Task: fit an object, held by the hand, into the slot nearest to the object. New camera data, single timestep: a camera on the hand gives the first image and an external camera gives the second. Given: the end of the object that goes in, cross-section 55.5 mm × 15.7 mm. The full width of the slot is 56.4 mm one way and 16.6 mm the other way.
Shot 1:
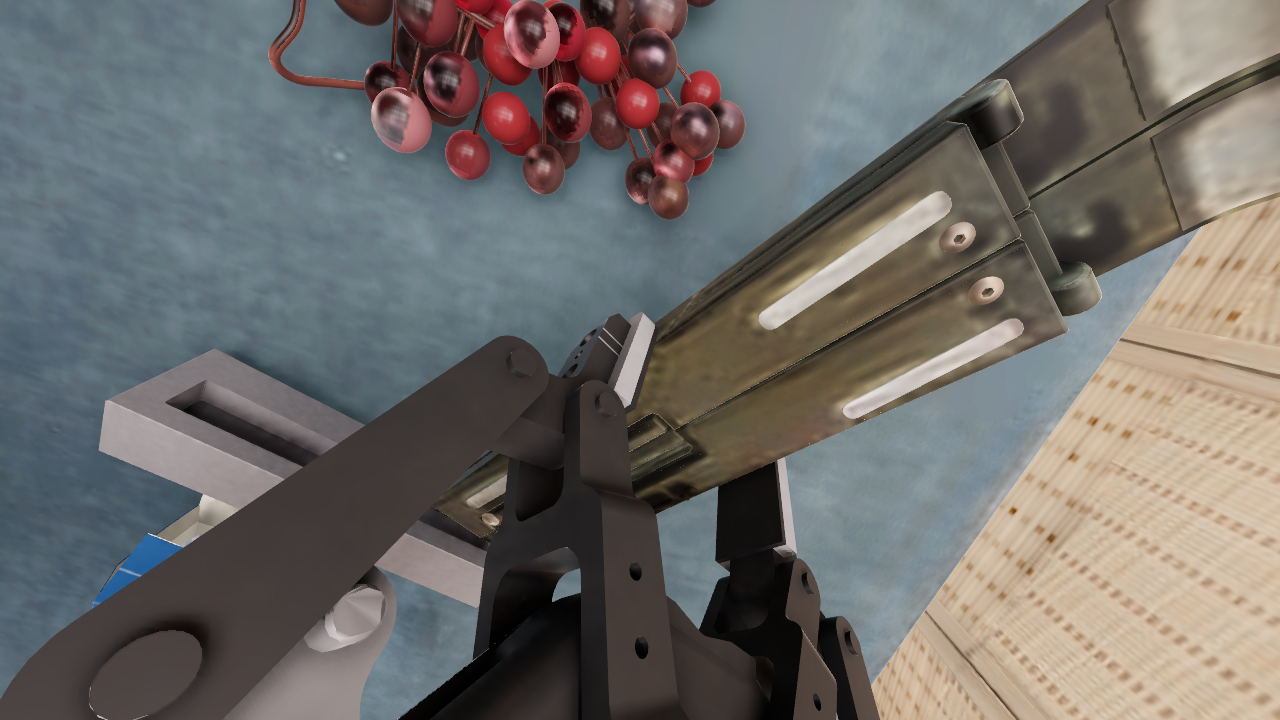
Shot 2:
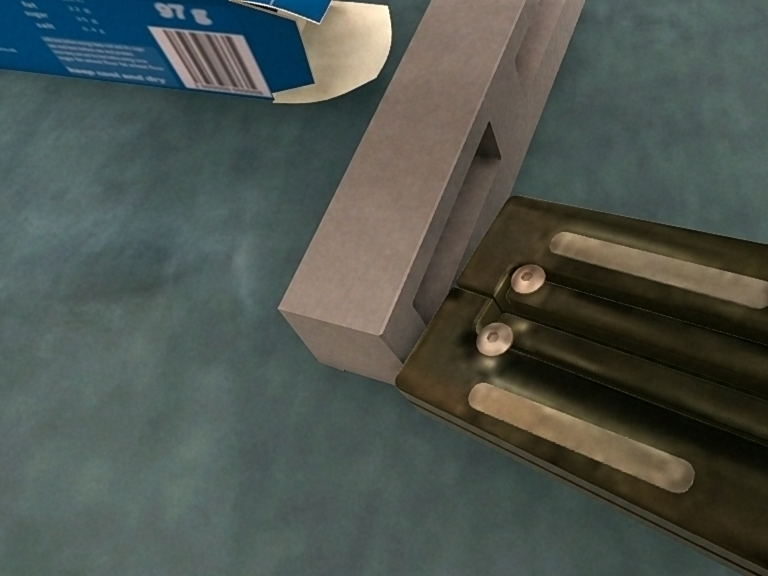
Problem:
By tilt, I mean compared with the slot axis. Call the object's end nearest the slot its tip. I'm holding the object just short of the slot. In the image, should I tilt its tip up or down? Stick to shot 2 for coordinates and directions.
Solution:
Down
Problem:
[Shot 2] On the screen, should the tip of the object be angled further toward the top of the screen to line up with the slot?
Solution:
No
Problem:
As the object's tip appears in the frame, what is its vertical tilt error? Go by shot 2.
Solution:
Tip tilted up
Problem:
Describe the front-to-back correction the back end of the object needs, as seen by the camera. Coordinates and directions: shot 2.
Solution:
Leaning away from the camera
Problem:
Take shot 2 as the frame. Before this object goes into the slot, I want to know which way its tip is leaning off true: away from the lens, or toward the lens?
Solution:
Away from the lens
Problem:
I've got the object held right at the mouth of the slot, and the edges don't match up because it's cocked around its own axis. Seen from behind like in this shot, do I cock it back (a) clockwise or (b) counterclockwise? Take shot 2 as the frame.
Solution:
b
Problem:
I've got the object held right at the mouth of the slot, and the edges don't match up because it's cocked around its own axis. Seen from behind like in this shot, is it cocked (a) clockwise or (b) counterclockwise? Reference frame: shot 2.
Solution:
a
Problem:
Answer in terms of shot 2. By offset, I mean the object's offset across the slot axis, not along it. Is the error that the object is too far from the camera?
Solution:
No
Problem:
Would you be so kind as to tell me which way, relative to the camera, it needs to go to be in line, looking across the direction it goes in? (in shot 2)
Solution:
Away from the camera
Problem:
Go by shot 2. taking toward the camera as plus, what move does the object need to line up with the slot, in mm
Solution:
-11.5 mm
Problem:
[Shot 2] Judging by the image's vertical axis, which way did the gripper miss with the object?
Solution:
Down
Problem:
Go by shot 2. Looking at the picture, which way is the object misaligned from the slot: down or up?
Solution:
Down
